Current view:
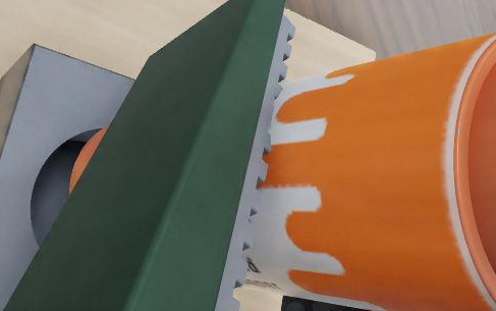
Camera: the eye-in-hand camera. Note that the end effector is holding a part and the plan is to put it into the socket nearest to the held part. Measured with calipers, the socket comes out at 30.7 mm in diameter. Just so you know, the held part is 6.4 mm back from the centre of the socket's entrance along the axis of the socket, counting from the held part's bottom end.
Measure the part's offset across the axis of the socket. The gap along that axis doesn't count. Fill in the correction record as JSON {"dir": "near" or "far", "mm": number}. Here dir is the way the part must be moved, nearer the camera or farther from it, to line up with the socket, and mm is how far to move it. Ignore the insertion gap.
{"dir": "near", "mm": 3}
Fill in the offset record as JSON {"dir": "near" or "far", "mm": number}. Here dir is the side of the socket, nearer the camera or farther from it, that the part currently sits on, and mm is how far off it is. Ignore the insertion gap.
{"dir": "far", "mm": 3}
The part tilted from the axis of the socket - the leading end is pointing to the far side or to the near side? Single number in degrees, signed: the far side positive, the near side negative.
-8
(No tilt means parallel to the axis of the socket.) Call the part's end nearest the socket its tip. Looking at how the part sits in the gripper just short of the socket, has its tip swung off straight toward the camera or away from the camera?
Its tip has swung 8° toward the camera.
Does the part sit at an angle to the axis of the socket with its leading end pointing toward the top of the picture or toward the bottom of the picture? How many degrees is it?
up, 1°
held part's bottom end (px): (137, 192)
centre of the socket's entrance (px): (110, 207)
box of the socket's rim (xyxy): [30, 128, 183, 289]
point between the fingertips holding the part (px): (293, 127)
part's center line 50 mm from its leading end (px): (328, 186)
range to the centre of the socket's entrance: 13.2 cm
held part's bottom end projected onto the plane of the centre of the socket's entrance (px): (125, 192)
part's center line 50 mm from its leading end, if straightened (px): (282, 183)
